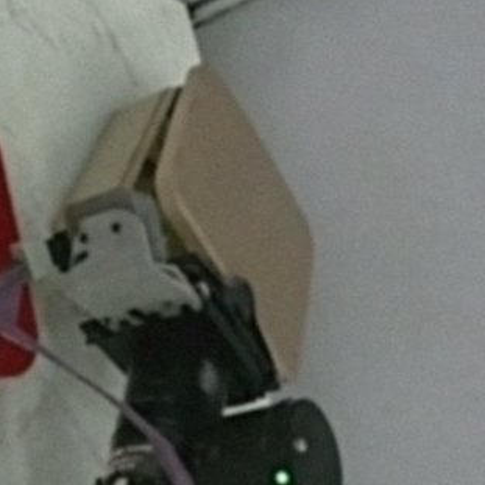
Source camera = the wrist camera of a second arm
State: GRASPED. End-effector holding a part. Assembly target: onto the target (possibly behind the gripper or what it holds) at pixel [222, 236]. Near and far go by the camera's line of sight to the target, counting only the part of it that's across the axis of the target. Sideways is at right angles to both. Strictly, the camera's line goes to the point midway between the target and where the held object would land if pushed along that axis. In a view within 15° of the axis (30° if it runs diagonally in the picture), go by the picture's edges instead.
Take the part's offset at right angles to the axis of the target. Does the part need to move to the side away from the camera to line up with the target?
No
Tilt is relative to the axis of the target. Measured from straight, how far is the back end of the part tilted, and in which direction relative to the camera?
4°, away from the camera
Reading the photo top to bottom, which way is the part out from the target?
Toward the top
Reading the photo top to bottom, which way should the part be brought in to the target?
Toward the bottom
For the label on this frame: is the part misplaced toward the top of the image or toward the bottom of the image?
Top
